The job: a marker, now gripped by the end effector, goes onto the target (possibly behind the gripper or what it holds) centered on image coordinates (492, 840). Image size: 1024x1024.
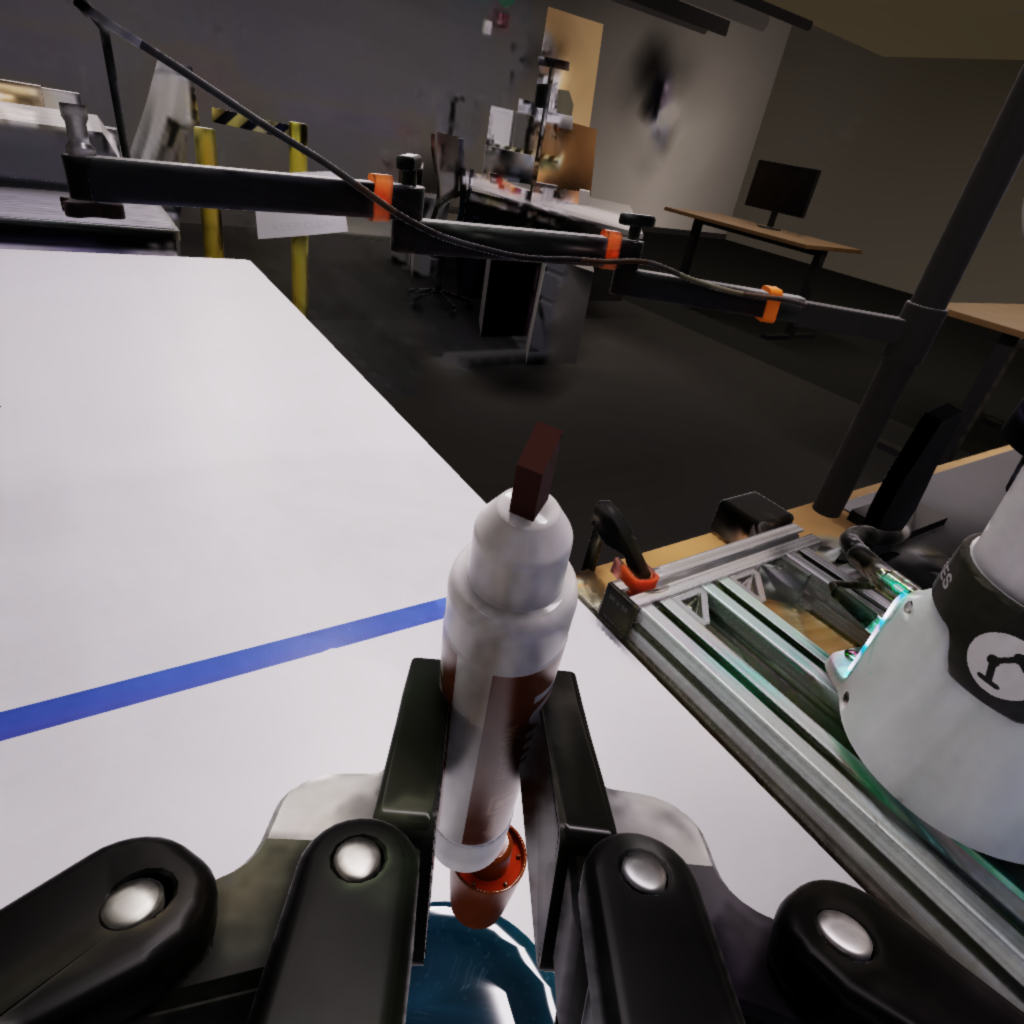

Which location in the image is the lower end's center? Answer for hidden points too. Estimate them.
x=466, y=829

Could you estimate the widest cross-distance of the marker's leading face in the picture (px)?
84 px

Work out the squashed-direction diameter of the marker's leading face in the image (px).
78 px

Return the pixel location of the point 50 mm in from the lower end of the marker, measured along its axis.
x=486, y=727

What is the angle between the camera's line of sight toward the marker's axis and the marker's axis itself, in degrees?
19°

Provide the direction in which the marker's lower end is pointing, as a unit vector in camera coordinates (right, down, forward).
[-0.12, 0.71, 0.69]

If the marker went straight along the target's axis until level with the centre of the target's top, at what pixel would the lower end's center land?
x=462, y=847

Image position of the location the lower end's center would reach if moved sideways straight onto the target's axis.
x=496, y=822

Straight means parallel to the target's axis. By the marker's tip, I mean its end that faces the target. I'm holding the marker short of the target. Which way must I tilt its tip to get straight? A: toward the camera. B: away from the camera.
A

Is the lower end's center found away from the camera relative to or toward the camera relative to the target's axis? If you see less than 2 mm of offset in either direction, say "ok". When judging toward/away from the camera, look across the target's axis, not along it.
toward

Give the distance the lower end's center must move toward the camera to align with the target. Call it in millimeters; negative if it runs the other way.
-3.5
